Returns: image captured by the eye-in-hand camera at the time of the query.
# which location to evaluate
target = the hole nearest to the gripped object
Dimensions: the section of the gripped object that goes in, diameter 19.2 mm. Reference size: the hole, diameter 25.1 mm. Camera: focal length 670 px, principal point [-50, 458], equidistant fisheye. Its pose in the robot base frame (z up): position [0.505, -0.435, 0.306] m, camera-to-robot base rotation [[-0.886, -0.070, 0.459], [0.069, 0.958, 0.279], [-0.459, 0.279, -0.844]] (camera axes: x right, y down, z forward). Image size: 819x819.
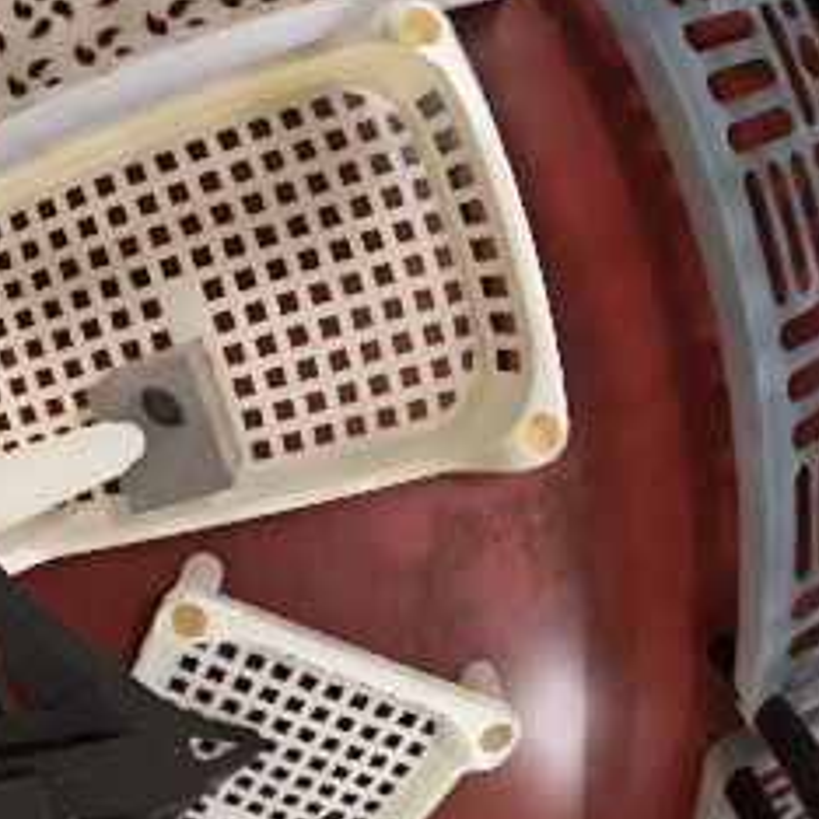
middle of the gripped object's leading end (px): [126, 442]
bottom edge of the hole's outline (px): [149, 450]
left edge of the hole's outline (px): [121, 415]
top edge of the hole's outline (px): [155, 387]
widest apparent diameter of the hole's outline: 65 px
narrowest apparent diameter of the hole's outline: 62 px
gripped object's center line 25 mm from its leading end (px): [94, 454]
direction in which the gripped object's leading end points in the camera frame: [0.64, -0.19, 0.74]
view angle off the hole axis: 17°

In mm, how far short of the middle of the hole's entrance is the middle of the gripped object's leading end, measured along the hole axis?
Can't tell exactly at this size: about 6 to 34 mm. A closer look would settle it.
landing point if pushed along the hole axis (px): [135, 431]

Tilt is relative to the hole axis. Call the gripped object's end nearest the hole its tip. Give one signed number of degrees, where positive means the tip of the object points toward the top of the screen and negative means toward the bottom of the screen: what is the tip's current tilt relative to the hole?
-3

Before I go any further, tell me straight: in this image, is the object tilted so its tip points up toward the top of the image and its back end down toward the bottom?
No

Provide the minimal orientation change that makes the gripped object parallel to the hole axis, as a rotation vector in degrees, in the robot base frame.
[-4, -12, 0]

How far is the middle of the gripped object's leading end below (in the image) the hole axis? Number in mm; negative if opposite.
+6

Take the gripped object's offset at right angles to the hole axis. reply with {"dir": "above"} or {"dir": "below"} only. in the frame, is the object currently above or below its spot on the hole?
{"dir": "below"}

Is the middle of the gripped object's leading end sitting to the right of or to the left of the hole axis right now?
left

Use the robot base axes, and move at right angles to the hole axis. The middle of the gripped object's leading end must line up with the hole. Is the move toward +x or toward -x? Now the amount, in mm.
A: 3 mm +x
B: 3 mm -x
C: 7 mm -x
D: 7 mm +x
C

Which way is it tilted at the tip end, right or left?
right
